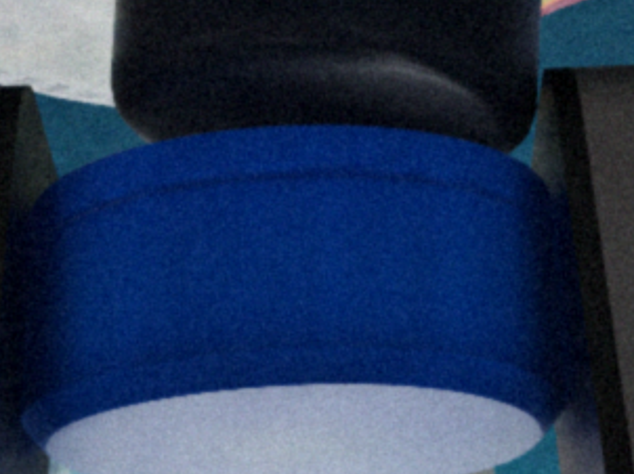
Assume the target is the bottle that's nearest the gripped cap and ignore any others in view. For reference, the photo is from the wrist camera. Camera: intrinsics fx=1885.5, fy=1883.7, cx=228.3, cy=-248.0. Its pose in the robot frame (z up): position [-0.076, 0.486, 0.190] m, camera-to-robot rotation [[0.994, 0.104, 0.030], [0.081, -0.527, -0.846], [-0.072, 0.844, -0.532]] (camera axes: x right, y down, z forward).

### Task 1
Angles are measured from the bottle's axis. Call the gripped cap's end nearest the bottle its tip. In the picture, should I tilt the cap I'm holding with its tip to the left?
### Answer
No

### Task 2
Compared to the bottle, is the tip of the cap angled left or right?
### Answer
Left.

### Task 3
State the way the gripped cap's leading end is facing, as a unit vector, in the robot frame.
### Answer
[-0.09, -0.02, -1.00]

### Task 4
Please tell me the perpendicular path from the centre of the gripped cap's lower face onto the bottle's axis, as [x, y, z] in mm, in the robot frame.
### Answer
[1.2, 6.2, 0.0]

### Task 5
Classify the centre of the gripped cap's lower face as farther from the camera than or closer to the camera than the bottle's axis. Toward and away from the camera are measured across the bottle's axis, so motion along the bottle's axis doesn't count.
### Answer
farther

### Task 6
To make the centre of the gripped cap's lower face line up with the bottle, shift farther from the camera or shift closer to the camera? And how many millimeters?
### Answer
closer, 6 mm

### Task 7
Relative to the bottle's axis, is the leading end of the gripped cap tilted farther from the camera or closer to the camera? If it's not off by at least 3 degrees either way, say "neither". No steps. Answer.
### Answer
neither

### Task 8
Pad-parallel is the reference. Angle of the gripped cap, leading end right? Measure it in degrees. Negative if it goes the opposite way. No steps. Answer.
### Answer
-1

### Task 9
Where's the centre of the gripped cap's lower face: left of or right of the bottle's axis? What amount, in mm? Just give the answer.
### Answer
left, 2 mm

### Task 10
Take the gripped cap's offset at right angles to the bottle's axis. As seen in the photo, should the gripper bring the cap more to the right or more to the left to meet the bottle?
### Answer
It should bring it more to the right.

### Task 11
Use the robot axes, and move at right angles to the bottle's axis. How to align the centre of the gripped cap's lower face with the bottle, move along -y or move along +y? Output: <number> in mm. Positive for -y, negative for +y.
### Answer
-6

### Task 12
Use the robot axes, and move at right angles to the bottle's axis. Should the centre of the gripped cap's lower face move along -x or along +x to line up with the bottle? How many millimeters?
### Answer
+x, 1 mm
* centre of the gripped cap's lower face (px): x=289, y=214
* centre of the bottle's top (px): x=321, y=129
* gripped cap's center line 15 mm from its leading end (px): x=299, y=448
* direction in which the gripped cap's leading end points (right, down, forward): [-0.02, -0.84, 0.55]
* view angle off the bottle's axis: 69 degrees
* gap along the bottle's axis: 4 mm
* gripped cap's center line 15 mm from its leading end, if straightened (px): x=276, y=448
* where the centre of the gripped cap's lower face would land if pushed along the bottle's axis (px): x=292, y=160
